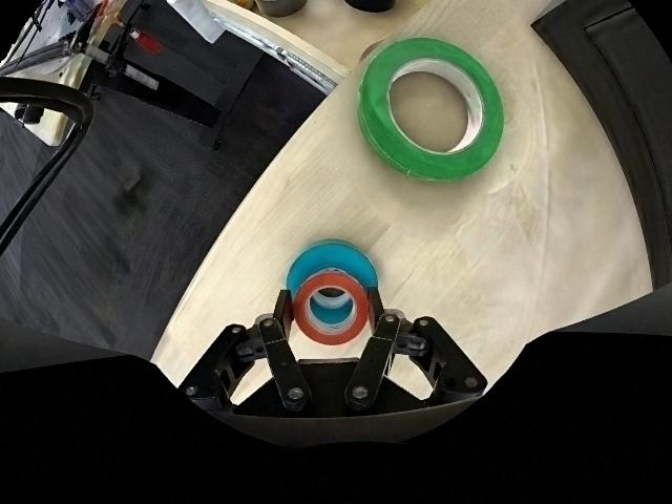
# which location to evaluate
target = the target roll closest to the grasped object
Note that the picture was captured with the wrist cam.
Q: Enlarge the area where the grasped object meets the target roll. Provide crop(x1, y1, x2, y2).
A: crop(210, 160, 420, 370)
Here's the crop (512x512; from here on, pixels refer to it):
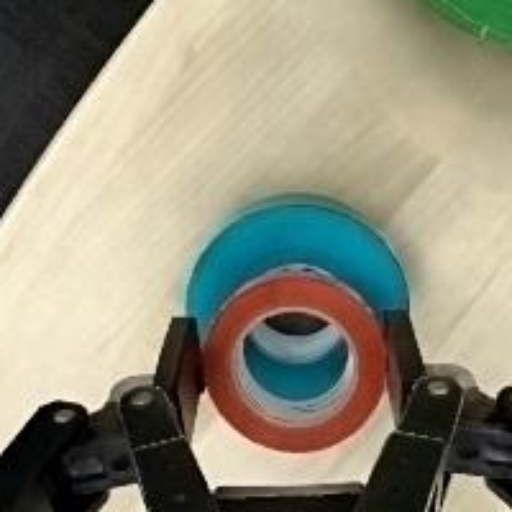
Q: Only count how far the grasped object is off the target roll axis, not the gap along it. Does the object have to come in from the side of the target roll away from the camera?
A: Yes
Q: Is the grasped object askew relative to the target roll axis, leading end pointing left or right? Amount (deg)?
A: 1° right
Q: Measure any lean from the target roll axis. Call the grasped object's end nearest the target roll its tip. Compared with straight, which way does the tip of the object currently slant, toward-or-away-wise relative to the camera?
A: Away from the camera
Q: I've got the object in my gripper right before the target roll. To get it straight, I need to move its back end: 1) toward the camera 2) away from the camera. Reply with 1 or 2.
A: 2
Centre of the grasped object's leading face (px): (295, 351)
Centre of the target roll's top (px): (297, 315)
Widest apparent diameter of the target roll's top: 225 px
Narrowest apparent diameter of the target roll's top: 207 px
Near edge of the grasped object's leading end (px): (299, 267)
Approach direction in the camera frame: [0.00, -0.25, 0.97]
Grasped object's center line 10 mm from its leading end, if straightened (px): (295, 365)
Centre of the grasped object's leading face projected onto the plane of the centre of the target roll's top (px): (296, 339)
